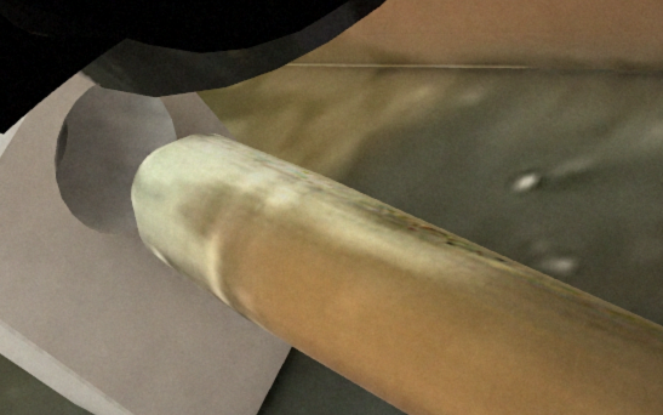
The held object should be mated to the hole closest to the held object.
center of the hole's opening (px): (118, 157)
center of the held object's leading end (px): (164, 185)
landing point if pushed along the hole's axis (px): (107, 172)
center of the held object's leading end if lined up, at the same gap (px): (176, 169)
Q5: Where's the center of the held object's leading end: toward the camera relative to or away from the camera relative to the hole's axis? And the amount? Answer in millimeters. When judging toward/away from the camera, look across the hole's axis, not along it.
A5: toward, 1.5 mm
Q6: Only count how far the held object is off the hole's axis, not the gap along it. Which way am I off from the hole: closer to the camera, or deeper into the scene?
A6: Closer to the camera.
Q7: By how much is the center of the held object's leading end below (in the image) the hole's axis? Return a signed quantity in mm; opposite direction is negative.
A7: +2.5
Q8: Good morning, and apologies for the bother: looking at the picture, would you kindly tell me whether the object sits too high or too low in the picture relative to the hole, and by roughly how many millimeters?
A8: Too low, by 2.5 mm
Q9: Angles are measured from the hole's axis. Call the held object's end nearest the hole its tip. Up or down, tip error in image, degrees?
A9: Up 10°
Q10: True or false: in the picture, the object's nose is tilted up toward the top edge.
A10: True
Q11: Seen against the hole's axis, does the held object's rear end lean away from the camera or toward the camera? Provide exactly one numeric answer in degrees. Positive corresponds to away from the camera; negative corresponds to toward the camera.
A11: -1
